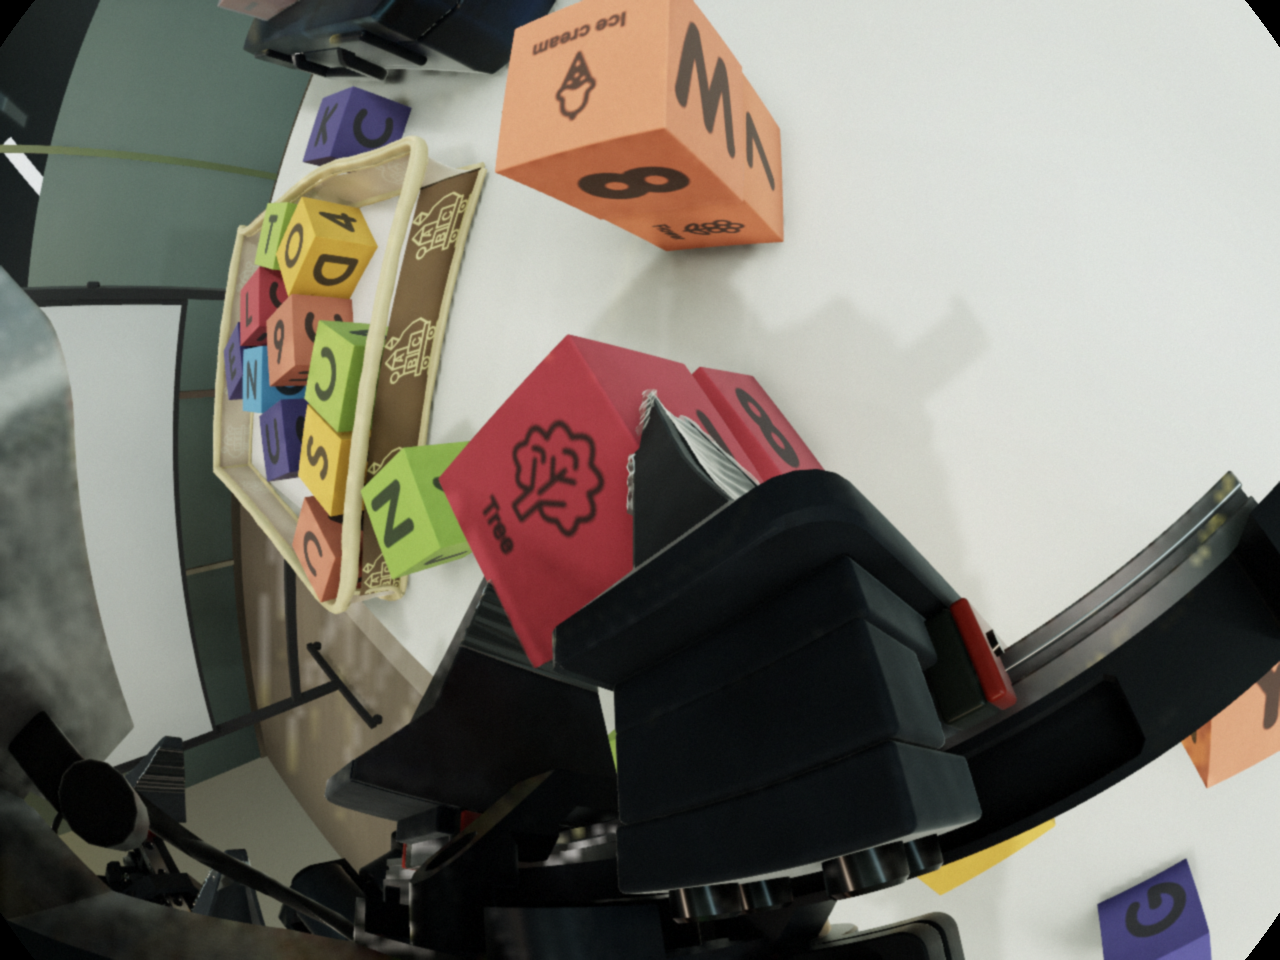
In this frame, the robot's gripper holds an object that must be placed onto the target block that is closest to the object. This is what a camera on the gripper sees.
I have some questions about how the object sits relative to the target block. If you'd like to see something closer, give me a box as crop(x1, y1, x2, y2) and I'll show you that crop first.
crop(440, 210, 890, 660)
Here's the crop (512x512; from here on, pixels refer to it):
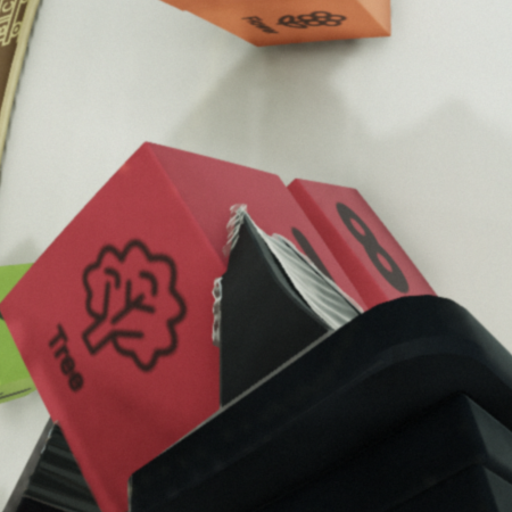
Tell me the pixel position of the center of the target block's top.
(283, 312)
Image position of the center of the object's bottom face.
(257, 320)
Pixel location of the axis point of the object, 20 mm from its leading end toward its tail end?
(212, 328)
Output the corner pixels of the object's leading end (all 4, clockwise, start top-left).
(143, 293), (278, 174), (397, 353), (237, 454)
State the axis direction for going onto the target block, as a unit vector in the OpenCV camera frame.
[0.50, -0.12, 0.86]
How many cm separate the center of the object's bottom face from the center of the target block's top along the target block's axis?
1.44 cm
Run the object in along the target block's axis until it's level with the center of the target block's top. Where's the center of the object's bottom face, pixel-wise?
(282, 312)
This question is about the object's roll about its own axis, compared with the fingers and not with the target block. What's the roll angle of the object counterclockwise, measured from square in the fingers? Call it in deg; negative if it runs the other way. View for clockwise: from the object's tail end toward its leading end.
-1.9
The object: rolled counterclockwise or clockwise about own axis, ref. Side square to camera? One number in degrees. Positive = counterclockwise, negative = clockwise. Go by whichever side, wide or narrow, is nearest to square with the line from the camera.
23.7
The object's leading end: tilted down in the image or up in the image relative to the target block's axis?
down
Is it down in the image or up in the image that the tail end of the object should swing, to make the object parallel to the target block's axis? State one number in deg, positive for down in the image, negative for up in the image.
3.2
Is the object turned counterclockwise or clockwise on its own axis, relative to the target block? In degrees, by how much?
2.4° clockwise
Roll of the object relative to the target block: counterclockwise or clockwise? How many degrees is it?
2.4° clockwise
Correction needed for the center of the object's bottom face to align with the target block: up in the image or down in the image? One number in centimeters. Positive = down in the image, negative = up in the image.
0.02
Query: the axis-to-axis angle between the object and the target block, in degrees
3.2
